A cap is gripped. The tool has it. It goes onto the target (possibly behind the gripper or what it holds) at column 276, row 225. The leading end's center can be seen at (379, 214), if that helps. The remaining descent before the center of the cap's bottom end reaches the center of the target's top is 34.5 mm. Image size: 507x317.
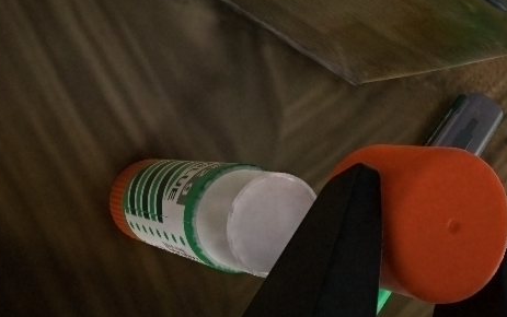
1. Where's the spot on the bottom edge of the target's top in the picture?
(266, 278)
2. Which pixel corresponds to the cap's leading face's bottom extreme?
(367, 284)
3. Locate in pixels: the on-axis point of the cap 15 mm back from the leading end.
(425, 221)
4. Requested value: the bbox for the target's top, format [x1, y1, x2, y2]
[226, 172, 323, 278]
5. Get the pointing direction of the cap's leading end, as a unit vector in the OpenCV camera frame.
[-0.53, 0.05, 0.85]
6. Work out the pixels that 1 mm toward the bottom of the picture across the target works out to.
4.7
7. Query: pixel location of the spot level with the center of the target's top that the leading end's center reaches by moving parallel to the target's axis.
(298, 202)
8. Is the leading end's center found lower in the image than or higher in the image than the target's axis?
higher
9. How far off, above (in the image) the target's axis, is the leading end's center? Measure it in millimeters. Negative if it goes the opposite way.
5.6
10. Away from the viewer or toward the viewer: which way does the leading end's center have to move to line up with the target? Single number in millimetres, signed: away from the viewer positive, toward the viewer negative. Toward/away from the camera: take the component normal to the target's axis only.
-4.2
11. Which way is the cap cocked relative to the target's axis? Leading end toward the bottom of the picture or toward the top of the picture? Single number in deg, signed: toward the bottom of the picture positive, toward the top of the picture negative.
-1
